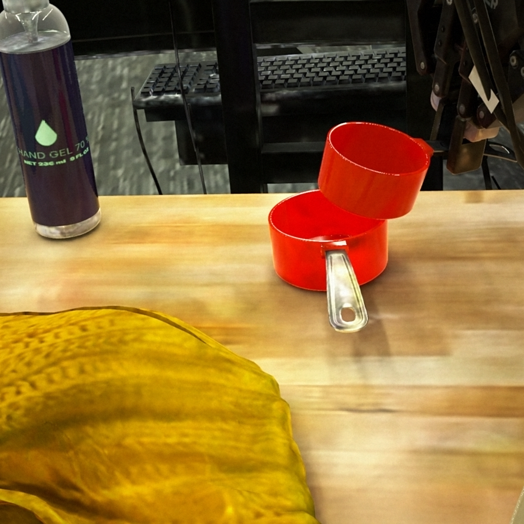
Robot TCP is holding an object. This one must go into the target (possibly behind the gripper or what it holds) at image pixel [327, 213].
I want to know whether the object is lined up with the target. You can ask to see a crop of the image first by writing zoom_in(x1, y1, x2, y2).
zoom_in(214, 30, 524, 340)
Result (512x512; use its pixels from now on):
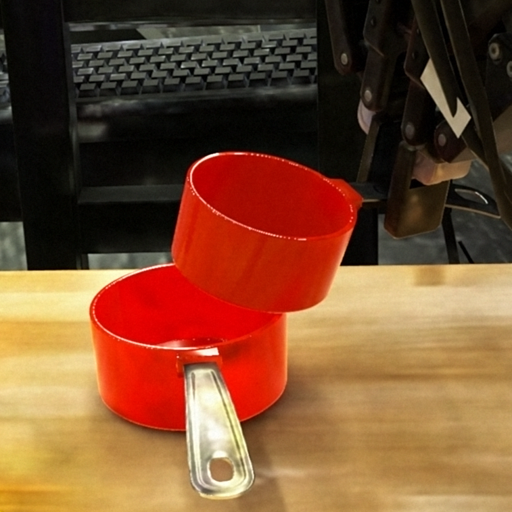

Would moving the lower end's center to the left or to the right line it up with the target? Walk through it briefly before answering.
Lower end at [250, 270], target at [187, 303]
Gap along the axis ≈ 10.4 mm
Pushed straight in, it lands at [251, 295]
Its miss has a component of 64.0 px to the right
Scale that way ≈ 2.73 px/mm
Offset = 64.0 / 2.73 = 23.4 mm
Final answer: left

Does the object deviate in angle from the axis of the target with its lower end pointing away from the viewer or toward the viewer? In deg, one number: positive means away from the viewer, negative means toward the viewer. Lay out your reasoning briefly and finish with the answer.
If it were straight, the object would be seen about 65° from end-on
It's seen about 61° from end-on
Its top leans 65 - 61 = 4° toward the viewer, so its lower end points away from the viewer
Final answer: 4

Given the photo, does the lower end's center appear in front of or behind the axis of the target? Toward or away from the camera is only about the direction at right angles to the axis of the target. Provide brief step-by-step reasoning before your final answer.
Lower end at [250, 270], target at [187, 303]
Gap along the axis ≈ 10.4 mm
Pushed straight in, it lands at [251, 295]
Its miss has a component of 3.9 px away from the viewer
Scale that way ≈ 1.2 px/mm
Offset = 3.9 / 1.2 = 3.2 mm
Final answer: behind

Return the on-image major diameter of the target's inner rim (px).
186

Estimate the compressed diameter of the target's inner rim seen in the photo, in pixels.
83

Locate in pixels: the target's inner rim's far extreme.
[186, 263]

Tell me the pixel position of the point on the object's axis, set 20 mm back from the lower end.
[263, 223]

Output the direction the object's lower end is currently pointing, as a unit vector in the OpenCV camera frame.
[-0.19, 0.81, 0.55]

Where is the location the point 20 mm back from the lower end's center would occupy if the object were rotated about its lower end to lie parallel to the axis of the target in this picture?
[248, 220]
